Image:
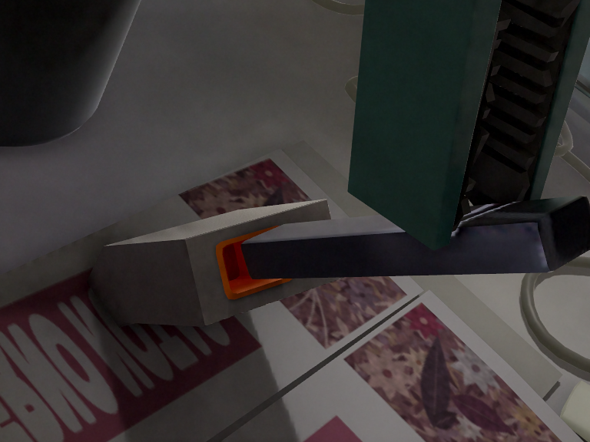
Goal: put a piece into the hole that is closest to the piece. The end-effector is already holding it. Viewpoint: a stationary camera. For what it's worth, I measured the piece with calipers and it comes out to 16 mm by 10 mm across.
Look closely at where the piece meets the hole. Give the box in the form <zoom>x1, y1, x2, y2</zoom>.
<zoom>140, 60, 450, 370</zoom>
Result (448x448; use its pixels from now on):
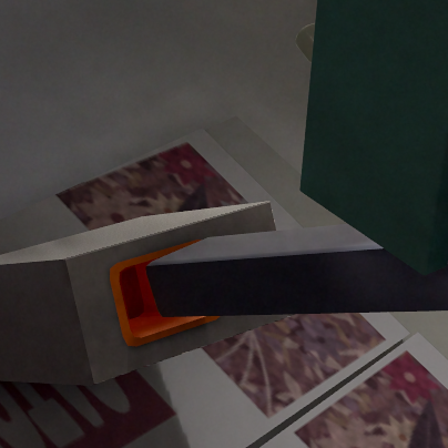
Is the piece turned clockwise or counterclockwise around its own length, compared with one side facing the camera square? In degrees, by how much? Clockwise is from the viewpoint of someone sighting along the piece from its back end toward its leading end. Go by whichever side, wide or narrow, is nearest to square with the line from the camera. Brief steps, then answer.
Across its leading end, its midline runs from [176, 249] to [193, 304]
Square to the camera, that would run from [183, 247] to [187, 305]
So it's rolled about 17° counterclockwise
Answer: Counterclockwise, 17 degrees
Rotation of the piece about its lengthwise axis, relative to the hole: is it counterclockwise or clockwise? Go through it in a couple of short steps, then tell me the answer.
Across its leading end, its midline runs from [176, 249] to [193, 304]
Matched to the hole, that would run from [179, 248] to [191, 304]
So it's rolled about 5° counterclockwise
Answer: Counterclockwise
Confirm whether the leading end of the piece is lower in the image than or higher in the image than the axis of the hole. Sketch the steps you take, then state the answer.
Leading end at [185, 276], hole at [167, 291]
Gap along the axis ≈ 3.1 mm
Pushed straight in, it lands at [175, 277]
Its miss has a component of 14.1 px toward the top of the picture
Scale that way ≈ 5.75 px/mm
Offset = 14.1 / 5.75 = 2.5 mm
Answer: Higher
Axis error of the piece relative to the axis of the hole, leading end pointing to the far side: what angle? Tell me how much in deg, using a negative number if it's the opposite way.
-1
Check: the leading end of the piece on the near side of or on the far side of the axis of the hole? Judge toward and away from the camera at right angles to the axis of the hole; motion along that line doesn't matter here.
Far side
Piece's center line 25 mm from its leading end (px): [277, 271]
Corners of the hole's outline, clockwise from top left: [116, 270], [201, 245], [216, 312], [132, 340]
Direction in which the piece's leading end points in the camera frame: [-0.60, 0.06, 0.80]
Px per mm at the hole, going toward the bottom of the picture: 5.8
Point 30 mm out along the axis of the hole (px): [275, 287]
